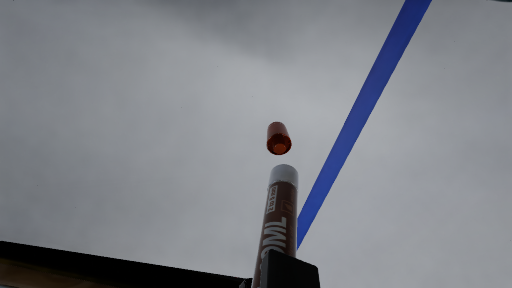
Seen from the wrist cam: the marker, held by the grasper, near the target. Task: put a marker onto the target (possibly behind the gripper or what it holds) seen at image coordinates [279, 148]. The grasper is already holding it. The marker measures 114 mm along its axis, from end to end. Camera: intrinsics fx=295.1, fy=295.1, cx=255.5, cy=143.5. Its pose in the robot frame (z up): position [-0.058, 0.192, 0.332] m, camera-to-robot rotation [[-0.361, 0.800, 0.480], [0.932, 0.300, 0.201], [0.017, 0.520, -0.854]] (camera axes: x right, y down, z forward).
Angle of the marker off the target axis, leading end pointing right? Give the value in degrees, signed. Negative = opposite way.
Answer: 8
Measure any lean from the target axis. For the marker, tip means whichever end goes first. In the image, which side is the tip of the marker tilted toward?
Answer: Right
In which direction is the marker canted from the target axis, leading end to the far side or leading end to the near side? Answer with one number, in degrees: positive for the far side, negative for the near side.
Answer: 4
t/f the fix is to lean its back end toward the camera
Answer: false
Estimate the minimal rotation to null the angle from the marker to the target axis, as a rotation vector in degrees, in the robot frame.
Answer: [-9, -1, 0]
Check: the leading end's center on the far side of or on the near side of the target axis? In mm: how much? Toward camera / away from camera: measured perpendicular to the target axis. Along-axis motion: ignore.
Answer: 0 mm
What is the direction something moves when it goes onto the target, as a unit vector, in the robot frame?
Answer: [0.00, 0.00, -1.00]
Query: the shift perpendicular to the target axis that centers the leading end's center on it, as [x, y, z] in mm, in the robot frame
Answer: [0.1, 0.0, 0.0]
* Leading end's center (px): [284, 175]
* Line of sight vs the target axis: 33 degrees
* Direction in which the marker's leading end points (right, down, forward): [0.14, -0.49, 0.86]
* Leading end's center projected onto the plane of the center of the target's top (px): [279, 148]
